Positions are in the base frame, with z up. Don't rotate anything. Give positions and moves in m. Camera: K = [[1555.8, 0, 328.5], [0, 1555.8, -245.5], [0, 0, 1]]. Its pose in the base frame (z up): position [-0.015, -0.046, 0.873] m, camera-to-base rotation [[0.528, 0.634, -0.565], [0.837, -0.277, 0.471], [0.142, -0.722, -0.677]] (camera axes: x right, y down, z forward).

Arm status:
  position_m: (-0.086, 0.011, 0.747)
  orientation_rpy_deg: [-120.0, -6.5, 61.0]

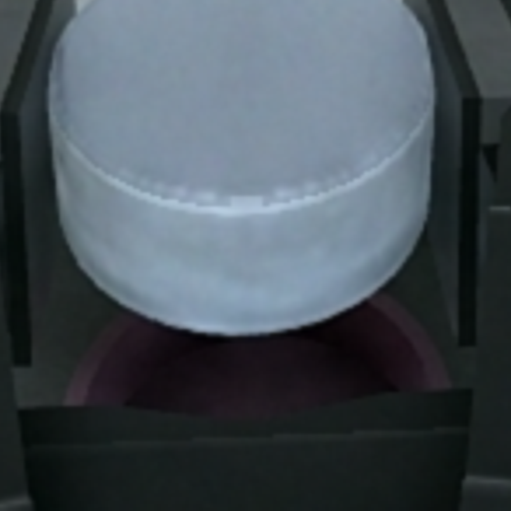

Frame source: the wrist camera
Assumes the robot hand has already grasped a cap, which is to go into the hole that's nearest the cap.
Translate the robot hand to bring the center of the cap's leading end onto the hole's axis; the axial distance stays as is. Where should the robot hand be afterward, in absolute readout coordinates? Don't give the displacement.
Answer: (-0.084, 0.010, 0.748)
